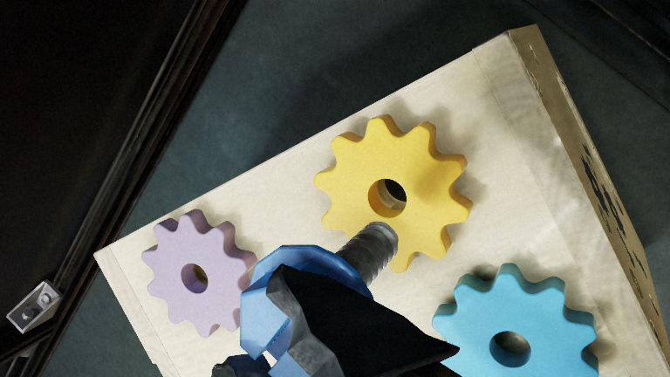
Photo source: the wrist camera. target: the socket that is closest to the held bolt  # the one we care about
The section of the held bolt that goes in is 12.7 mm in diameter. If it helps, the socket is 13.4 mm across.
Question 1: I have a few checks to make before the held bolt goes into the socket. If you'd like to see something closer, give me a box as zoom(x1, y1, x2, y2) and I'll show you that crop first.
zoom(320, 140, 500, 320)
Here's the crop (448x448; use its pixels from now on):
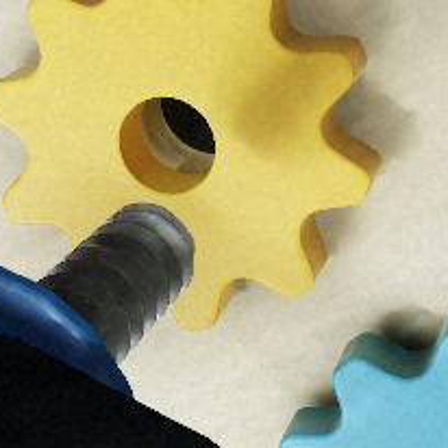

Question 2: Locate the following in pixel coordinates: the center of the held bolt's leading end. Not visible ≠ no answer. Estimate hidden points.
(153, 240)

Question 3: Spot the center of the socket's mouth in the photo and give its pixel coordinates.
(166, 145)

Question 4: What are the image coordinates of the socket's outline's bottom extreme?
(164, 193)

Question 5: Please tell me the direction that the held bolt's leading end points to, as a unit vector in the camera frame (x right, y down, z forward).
[0.43, -0.29, 0.86]

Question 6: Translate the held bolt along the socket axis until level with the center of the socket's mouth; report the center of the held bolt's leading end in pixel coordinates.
(195, 195)

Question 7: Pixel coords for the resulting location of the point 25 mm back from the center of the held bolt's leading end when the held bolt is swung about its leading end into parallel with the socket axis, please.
(80, 318)

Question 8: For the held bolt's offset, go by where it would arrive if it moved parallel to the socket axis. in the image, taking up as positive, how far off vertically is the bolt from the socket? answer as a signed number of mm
-7 mm

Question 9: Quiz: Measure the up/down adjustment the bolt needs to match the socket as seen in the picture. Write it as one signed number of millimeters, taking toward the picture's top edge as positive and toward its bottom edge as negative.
+7 mm

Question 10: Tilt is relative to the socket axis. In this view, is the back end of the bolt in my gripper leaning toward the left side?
Yes

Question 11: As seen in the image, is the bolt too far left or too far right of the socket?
Too far right

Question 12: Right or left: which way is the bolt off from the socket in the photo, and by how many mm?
Right, 4 mm
